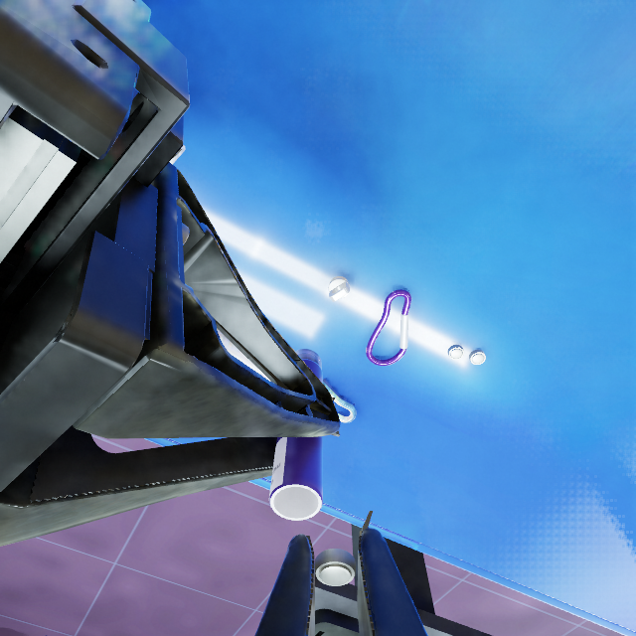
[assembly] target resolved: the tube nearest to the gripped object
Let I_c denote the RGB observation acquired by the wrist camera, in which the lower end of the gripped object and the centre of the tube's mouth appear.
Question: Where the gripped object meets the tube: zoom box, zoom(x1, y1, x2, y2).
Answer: zoom(220, 406, 450, 636)
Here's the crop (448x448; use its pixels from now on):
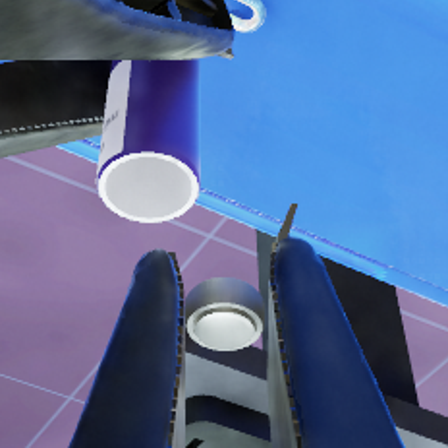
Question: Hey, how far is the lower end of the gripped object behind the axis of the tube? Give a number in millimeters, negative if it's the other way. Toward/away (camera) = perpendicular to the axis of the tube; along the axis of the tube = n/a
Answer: 2.8
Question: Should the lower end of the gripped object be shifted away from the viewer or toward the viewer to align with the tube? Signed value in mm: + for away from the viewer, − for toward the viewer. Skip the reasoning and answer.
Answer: -2.8
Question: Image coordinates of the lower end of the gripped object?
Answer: (224, 301)
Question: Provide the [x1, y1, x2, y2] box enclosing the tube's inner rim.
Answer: [105, 156, 191, 217]
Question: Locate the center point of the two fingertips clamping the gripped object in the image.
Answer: (226, 281)
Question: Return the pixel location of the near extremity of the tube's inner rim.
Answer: (148, 156)
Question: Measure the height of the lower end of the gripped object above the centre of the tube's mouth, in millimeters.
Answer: 12.5 mm
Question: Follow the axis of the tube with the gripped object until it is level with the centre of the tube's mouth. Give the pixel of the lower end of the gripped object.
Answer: (222, 205)
